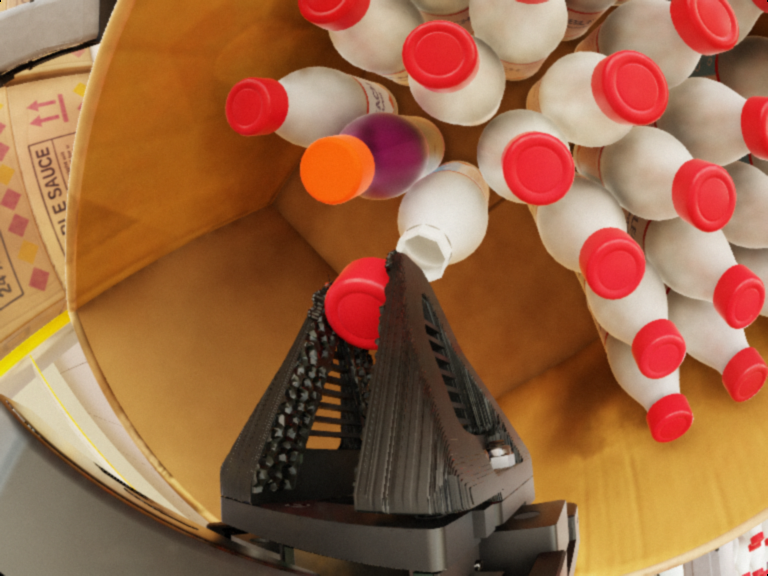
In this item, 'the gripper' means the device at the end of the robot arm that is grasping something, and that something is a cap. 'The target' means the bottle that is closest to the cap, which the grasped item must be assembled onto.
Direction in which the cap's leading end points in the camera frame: [0.28, -0.49, 0.83]
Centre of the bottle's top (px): (420, 258)

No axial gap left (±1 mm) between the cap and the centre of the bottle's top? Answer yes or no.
No
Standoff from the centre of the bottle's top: 30 mm

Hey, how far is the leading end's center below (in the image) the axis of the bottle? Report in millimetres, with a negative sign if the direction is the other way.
+3

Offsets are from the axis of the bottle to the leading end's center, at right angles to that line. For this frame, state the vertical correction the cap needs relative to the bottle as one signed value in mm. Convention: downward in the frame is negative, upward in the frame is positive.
+3 mm

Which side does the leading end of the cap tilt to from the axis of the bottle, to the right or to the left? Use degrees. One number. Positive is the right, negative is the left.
-2
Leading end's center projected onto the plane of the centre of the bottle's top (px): (399, 262)

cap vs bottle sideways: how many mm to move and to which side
9 mm, right
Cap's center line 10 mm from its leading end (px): (367, 310)
